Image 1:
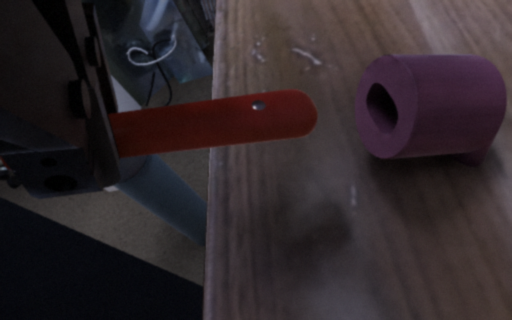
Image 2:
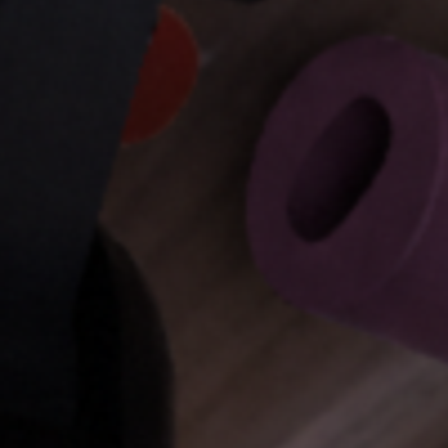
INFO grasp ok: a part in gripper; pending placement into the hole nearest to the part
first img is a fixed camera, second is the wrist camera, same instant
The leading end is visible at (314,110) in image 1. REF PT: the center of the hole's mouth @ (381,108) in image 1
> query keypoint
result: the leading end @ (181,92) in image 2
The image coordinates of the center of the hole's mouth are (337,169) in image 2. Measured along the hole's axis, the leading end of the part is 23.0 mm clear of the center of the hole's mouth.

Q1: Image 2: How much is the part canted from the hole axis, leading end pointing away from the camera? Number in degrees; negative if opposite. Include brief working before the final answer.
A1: If it were straight, the part would be seen about 58° from end-on
It's seen about 62° from end-on
Its back end leans 62 - 58 = 4° further from the camera, so its leading end points nearer to the camera
So: -4
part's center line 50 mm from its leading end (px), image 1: (151,129)
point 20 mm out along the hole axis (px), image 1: (324,110)
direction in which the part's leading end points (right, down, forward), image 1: [0.97, -0.14, 0.22]
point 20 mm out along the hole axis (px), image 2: (199,114)
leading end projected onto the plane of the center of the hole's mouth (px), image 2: (341,156)
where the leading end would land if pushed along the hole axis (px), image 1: (378,107)
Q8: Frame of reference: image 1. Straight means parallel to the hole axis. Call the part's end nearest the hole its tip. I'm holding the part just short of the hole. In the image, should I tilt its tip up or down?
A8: Down
